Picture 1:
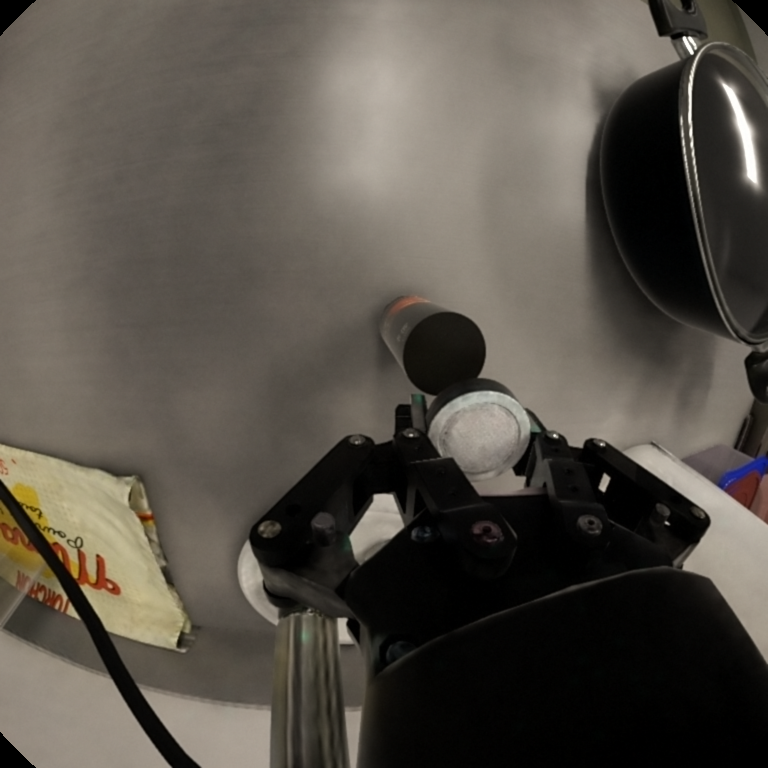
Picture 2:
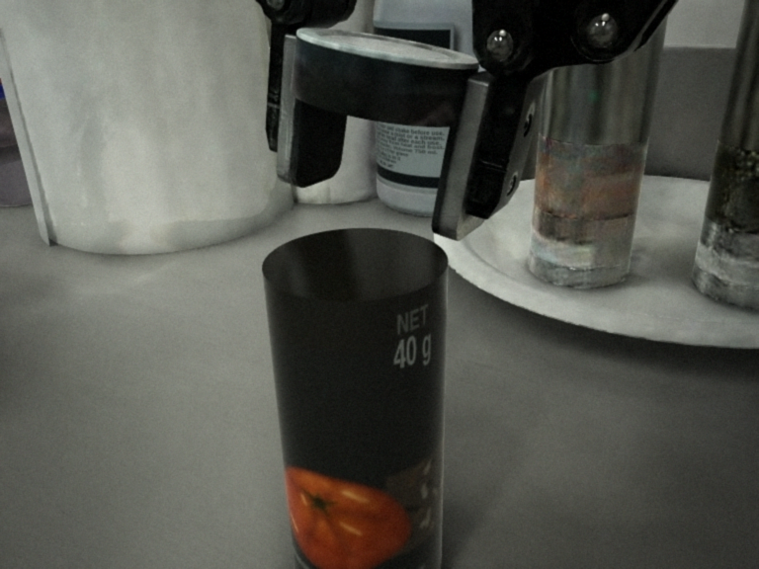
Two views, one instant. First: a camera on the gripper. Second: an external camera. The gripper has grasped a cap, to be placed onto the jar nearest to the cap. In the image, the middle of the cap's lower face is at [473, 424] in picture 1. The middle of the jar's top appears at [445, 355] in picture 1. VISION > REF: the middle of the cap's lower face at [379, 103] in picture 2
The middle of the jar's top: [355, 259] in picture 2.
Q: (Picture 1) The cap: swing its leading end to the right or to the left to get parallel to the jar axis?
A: left
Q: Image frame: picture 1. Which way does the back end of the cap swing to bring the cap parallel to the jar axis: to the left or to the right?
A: right
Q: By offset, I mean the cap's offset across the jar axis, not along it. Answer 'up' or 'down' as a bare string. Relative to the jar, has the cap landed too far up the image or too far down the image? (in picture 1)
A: down
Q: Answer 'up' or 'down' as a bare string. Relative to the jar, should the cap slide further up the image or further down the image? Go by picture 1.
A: up
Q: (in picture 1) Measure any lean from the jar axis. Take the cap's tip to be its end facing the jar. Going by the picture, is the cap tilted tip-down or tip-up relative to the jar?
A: tip-up
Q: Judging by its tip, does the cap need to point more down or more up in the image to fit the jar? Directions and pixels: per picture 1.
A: down
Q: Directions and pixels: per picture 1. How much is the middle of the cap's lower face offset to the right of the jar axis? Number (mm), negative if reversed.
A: 4
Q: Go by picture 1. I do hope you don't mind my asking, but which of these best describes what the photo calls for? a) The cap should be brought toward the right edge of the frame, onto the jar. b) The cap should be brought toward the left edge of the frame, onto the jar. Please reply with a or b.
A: b
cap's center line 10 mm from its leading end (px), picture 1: [478, 437]
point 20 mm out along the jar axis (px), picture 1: [460, 367]
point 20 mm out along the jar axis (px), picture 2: [351, 169]
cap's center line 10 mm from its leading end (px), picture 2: [387, 58]
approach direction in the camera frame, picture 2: [0.02, 0.90, 0.43]
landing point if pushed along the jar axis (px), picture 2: [382, 226]
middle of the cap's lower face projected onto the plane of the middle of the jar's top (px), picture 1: [452, 398]
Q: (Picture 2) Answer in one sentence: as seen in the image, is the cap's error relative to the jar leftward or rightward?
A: Its error is rightward.
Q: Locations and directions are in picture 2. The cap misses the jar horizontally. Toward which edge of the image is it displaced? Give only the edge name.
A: right
